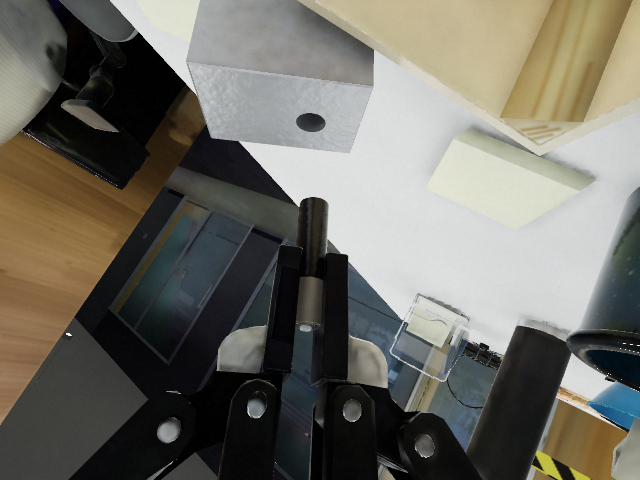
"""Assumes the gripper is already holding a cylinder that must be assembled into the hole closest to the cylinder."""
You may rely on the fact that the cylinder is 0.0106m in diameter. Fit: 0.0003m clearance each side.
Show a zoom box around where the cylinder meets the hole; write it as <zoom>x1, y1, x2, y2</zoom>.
<zoom>170, 80, 430, 340</zoom>
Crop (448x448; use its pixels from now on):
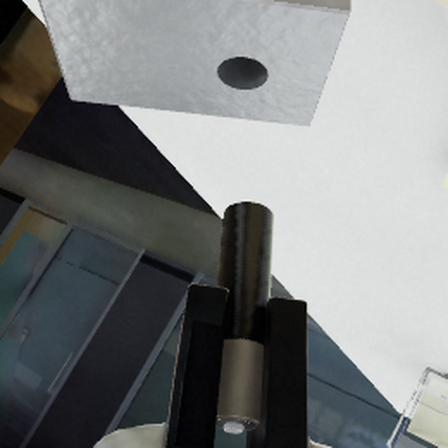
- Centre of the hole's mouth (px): (242, 74)
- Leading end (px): (248, 214)
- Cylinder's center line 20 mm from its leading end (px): (242, 302)
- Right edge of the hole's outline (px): (268, 76)
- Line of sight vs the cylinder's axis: 58°
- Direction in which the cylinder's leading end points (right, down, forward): [0.05, -0.89, 0.45]
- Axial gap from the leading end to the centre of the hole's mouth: 32 mm
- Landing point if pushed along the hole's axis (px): (257, 85)
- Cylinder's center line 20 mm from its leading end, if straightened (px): (242, 307)
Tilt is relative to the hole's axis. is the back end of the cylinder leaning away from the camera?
no
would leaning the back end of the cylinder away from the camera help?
yes
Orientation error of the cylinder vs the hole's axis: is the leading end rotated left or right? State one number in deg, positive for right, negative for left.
0
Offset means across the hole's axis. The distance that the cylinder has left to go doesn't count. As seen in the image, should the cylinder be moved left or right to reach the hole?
Left
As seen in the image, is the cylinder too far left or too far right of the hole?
Too far right
